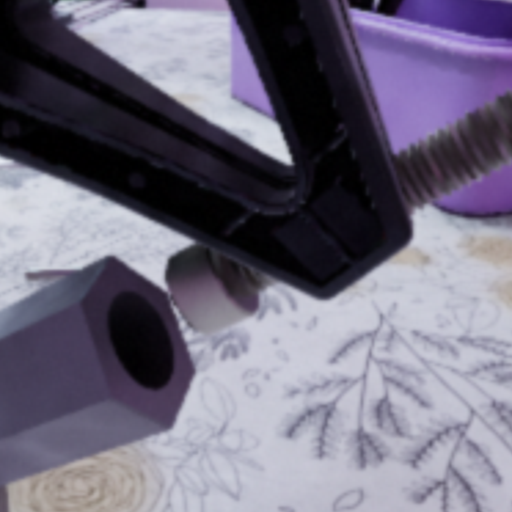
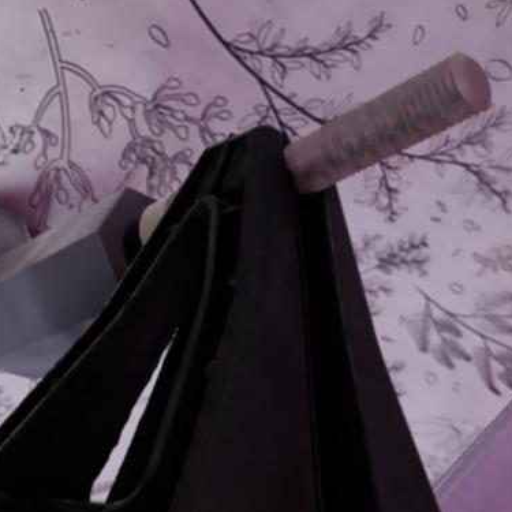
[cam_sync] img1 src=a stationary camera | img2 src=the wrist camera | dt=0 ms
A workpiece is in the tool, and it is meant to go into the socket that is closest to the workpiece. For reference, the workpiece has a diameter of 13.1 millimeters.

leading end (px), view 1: [189, 296]
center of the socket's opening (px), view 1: [142, 339]
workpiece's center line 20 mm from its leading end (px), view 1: [309, 233]
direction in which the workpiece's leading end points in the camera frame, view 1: [-0.77, 0.43, 0.47]
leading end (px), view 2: [166, 238]
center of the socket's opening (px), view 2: [154, 254]
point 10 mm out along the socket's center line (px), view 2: [192, 236]
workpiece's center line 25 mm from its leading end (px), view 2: [266, 187]
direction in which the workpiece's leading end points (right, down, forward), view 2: [-0.60, 0.34, 0.72]
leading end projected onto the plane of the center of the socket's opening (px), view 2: [136, 253]
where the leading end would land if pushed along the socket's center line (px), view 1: [146, 315]

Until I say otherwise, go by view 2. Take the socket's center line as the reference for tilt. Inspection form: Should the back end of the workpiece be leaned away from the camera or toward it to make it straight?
The back end should be leaned 5° away from the camera.

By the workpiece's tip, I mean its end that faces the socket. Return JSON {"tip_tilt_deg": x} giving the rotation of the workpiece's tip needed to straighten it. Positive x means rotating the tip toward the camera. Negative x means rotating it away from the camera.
{"tip_tilt_deg": 5}

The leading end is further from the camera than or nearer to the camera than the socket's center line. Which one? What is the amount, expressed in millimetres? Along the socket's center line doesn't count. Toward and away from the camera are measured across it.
4.4 mm nearer

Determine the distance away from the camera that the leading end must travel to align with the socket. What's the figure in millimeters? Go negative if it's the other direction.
+4.4

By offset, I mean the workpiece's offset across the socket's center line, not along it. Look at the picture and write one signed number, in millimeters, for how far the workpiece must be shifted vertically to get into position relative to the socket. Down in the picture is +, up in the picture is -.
+1.5 mm

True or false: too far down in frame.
False

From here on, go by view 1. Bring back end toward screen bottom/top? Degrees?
Toward screen bottom, 4°

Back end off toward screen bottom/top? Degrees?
Toward screen top, 4°
